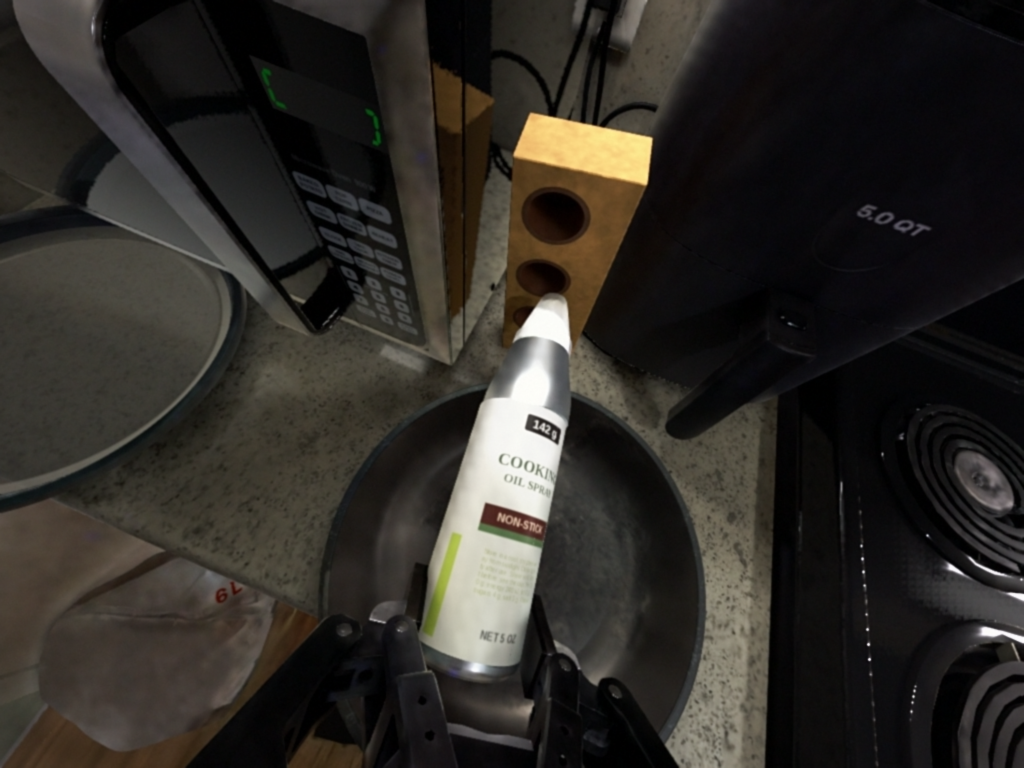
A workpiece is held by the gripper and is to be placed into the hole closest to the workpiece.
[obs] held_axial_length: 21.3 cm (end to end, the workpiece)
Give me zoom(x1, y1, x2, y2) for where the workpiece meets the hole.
zoom(440, 180, 690, 430)
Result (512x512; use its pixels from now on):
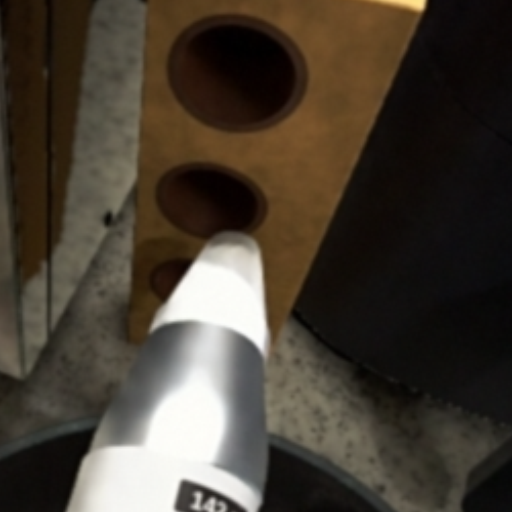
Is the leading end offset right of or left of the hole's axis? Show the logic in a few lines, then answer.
Leading end at [235, 244], hole at [210, 203]
Gap along the axis ≈ 23.9 mm
Pushed straight in, it lands at [247, 194]
Its miss has a component of 33.5 px right
Scale that way ≈ 2.67 px/mm
Offset = 33.5 / 2.67 = 12.5 mm
Answer: right
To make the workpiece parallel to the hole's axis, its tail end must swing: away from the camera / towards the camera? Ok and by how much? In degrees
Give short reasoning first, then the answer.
Leading end at [235, 244]
50 mm back along its center line: [204, 363]
If it were straight, that would be at [206, 364]
The difference has a component of 0.2 px towards the camera
At about 1.56 px/mm, that's 0.2 / 1.56 = 0.1 mm
Its tail end leans asin(0.1 / 50) = 0° that way
Answer: 0°
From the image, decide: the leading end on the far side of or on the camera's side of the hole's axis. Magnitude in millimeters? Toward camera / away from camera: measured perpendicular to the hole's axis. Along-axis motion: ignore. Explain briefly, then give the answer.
Leading end at [235, 244], hole at [210, 203]
Gap along the axis ≈ 23.9 mm
Pushed straight in, it lands at [247, 194]
Its miss has a component of 17.4 px towards the camera
Scale that way ≈ 1.94 px/mm
Offset = 17.4 / 1.94 = 9.0 mm
Answer: camera's side, 9.0 mm
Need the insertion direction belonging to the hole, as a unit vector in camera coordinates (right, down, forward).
[0.24, -0.88, 0.41]
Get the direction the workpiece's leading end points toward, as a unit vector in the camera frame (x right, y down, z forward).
[0.25, -0.87, 0.42]
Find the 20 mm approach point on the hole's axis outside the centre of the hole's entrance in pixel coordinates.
[199, 244]
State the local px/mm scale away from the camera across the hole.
1.9
